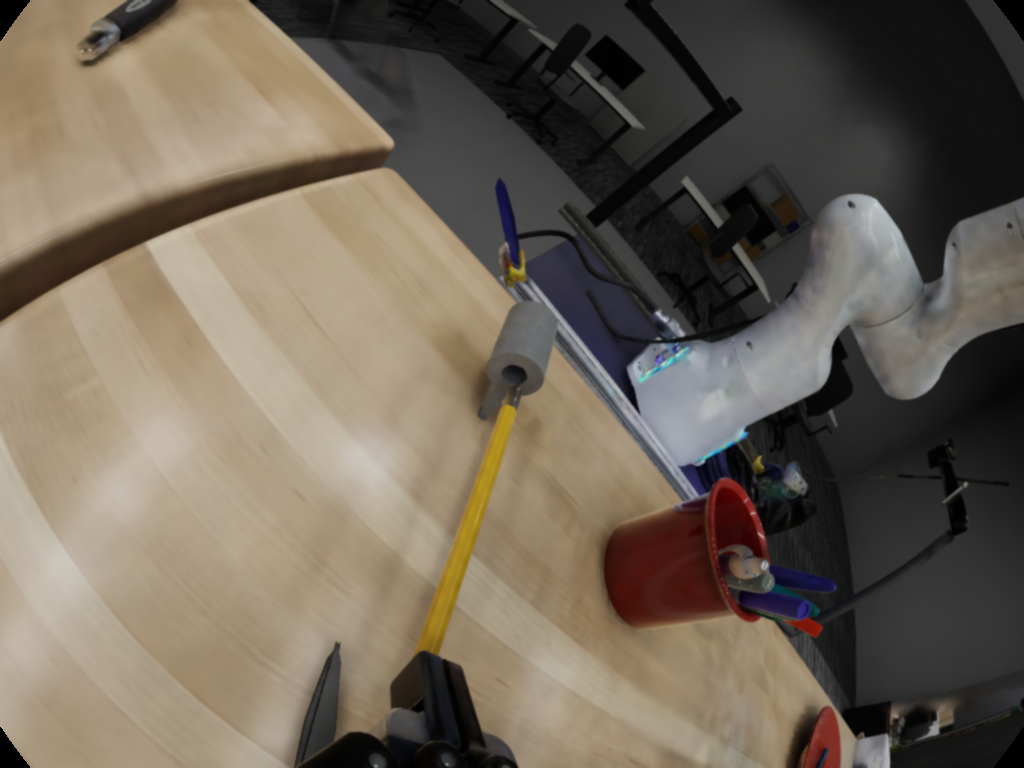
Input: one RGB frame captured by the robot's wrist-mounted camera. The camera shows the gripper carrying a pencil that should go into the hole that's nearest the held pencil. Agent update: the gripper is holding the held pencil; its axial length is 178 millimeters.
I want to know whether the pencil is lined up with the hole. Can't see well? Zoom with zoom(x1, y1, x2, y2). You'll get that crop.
zoom(460, 320, 560, 420)
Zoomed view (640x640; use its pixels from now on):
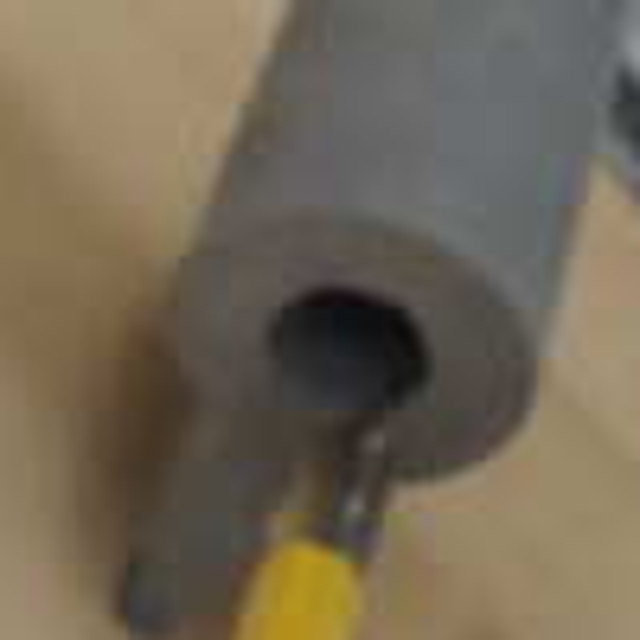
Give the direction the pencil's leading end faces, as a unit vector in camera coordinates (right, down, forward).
[0.23, -0.67, 0.71]
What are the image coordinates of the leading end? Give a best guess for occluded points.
[359, 440]
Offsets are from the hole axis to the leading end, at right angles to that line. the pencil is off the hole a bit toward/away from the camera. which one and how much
away, 2 mm
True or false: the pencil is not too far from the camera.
False
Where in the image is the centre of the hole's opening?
[350, 352]
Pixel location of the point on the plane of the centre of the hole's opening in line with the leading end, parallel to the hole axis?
[377, 382]
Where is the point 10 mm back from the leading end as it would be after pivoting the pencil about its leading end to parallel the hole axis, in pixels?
[329, 534]
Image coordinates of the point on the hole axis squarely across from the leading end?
[331, 409]
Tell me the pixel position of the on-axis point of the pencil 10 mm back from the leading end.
[328, 532]
